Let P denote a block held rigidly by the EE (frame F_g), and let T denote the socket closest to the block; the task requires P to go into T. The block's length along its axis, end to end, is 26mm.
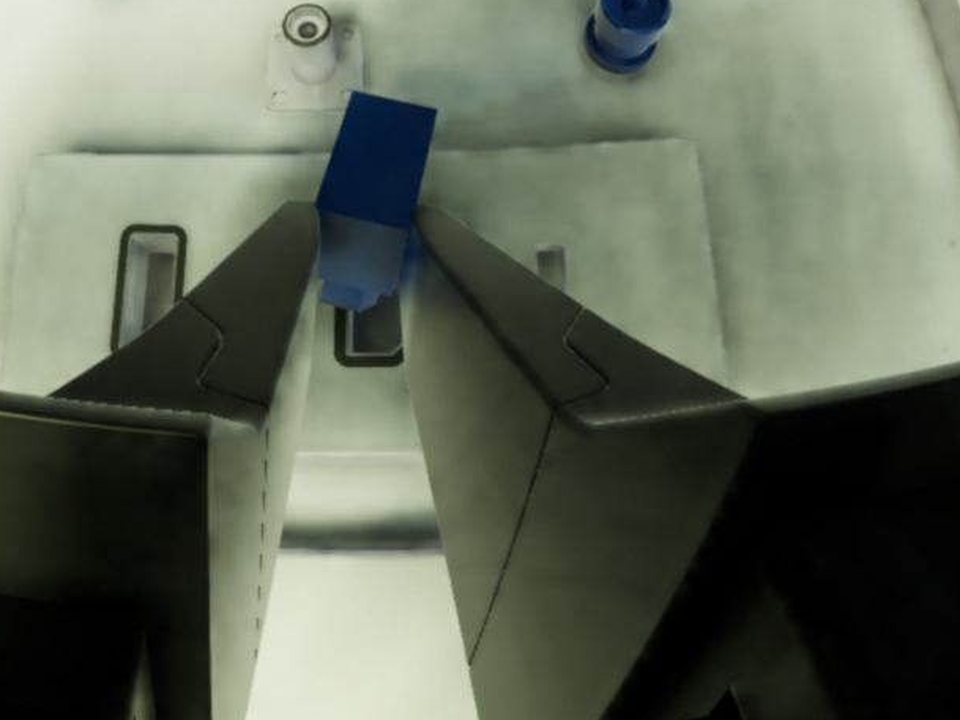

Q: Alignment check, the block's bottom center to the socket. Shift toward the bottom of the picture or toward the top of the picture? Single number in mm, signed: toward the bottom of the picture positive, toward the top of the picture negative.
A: +4
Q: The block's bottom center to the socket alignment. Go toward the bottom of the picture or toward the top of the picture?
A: down
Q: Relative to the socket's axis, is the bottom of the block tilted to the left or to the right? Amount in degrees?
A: left, 8.2 degrees
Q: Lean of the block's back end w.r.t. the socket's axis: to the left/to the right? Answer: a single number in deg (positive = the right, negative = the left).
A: +8.2
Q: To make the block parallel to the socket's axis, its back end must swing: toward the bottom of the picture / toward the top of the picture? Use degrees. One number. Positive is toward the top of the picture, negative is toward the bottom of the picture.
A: -17.8
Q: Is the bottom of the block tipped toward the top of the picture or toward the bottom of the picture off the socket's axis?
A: down
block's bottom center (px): (359, 264)
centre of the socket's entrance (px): (382, 294)
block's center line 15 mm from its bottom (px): (370, 207)
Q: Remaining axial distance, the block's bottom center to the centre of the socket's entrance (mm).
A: Unclear from nearly end-on: probably 0 to 15 mm. A look from the side would settle it.
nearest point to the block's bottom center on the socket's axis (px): (382, 287)
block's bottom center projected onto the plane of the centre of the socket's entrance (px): (360, 271)
